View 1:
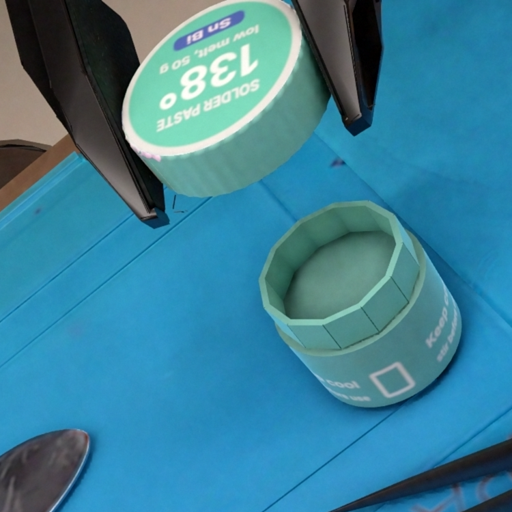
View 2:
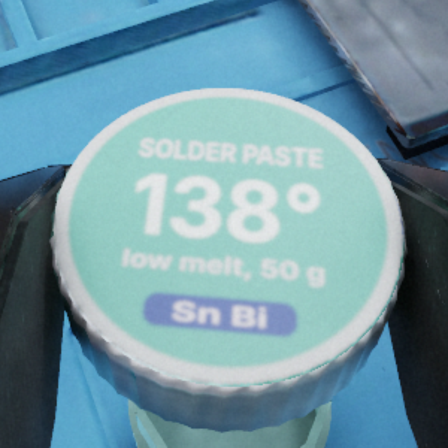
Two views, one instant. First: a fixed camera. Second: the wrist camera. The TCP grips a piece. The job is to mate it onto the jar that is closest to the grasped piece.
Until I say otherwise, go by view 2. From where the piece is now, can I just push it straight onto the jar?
No. Swing the piece's tail end 2° to the near side, pivoting on its bottom. Shift the piece 2 mm right and 2 mm to the far side. Then slide it straight on.
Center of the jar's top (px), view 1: (328, 261)
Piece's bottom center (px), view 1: (240, 116)
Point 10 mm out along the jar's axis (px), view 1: (306, 232)
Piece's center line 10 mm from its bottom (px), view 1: (213, 80)
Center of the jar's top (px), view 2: (230, 380)
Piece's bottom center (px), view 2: (222, 271)
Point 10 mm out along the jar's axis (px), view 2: (233, 358)
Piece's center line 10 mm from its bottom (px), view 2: (225, 227)
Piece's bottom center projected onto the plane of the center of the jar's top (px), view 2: (215, 389)
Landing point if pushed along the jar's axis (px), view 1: (339, 252)
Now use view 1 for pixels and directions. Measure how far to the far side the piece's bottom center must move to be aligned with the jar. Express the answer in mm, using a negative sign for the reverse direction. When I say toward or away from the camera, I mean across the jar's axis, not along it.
-1
